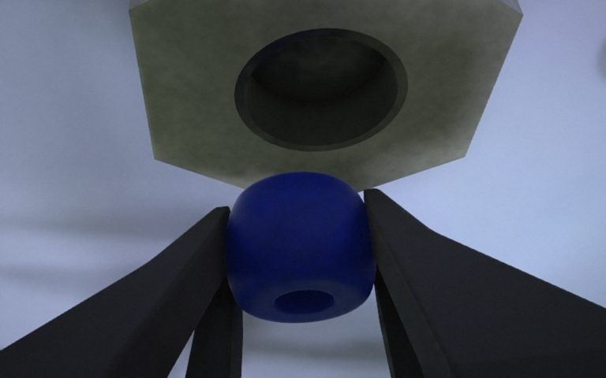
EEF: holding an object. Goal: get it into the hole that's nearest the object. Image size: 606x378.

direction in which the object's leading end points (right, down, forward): [-0.07, -0.85, 0.52]
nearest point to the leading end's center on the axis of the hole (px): (328, 158)
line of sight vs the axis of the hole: 46°
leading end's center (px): (296, 201)
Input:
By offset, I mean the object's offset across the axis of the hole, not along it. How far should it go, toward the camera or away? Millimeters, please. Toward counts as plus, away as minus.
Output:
+12 mm
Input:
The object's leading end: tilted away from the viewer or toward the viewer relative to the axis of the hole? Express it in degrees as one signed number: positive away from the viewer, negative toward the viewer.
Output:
-5
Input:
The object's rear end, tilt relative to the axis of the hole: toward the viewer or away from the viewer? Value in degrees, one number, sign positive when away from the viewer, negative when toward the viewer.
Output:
5
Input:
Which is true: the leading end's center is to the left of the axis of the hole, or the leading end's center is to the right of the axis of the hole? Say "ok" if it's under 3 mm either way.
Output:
left
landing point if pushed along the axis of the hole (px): (292, 140)
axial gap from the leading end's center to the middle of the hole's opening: 16 mm
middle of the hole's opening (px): (321, 96)
